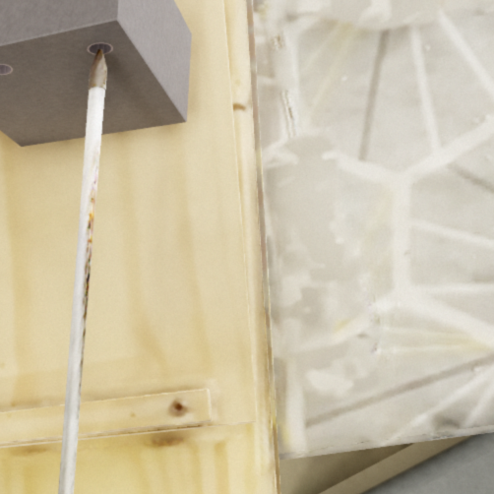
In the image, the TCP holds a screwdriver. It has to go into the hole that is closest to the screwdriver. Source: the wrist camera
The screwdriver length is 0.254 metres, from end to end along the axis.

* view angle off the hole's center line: 63°
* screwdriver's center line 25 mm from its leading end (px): (95, 130)
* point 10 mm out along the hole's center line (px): (98, 81)
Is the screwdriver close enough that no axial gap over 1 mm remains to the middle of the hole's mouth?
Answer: yes
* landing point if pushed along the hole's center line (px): (99, 48)
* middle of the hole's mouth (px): (100, 48)
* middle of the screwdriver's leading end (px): (99, 50)
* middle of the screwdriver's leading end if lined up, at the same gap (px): (99, 50)
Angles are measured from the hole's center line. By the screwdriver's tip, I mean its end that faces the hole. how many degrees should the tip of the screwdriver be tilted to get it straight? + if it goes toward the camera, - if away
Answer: +3°
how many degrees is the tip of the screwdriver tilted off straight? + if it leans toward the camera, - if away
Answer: -3°
